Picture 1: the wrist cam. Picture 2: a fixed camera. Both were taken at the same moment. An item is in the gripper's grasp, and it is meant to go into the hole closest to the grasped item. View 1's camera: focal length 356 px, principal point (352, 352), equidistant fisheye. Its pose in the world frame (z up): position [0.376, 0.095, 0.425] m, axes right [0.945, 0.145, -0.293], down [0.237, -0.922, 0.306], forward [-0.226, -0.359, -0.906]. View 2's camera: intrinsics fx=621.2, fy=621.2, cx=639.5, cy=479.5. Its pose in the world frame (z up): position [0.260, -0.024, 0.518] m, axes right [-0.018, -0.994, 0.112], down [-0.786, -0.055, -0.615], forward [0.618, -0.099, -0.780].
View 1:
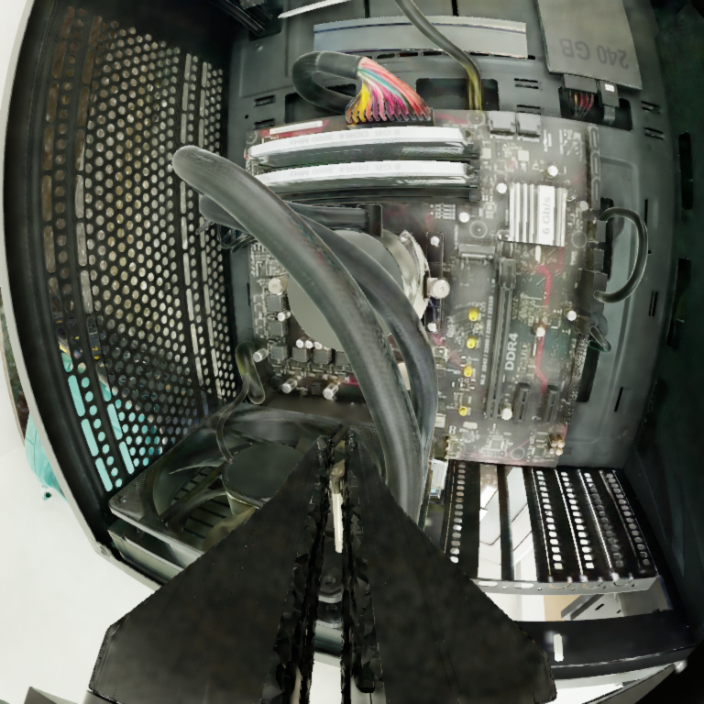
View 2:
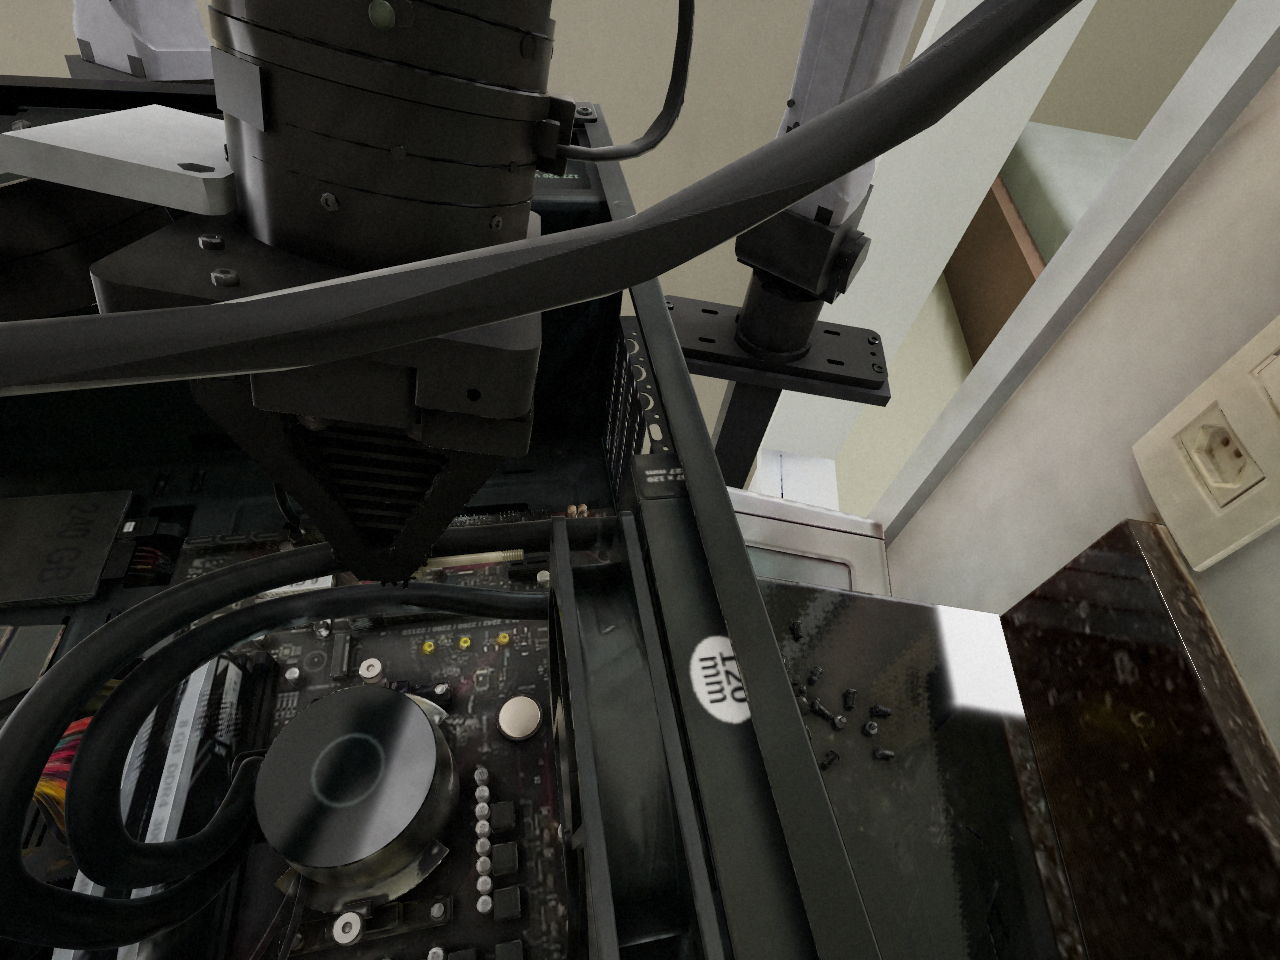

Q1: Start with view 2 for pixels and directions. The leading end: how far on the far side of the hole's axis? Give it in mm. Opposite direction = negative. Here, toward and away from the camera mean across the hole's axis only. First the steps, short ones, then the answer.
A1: View 2: leading end at (523, 554), hole at (552, 541)
View 1: leading end at (340, 549), hole at (329, 580)
Let g be the gap along the axis, d the offset away from view 2's camera, and s the offset downward in view 2
s ≈ 2.9 mm
In view 2 it looks 9.3 mm out along the axis: 1.0 g + 0.05 d = 9.3
In view 1 it looks 5.0 mm across the axis (right is positive): 0.83 d - 0.56 s = 5.0
Solving: g = 8.9 mm, d = 8.0 mm
Final answer: 8.0
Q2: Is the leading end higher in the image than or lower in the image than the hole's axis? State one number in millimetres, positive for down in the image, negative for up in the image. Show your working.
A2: Leading end at (523, 554), hole at (552, 541)
Gap along the axis ≈ 8.9 mm
Pushed straight in, it lands at (552, 551)
Its miss has a component of 9.4 px down in the image
Scale that way ≈ 3.22 px/mm
Offset = 9.4 / 3.22 = 2.9 mm
Final answer: 2.9
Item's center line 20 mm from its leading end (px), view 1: (338, 510)
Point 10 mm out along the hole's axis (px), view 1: (327, 564)
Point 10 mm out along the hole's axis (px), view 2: (519, 544)
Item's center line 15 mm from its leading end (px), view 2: (474, 558)
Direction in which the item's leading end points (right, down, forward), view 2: [0.98, -0.08, 0.20]
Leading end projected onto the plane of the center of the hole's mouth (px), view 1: (341, 564)
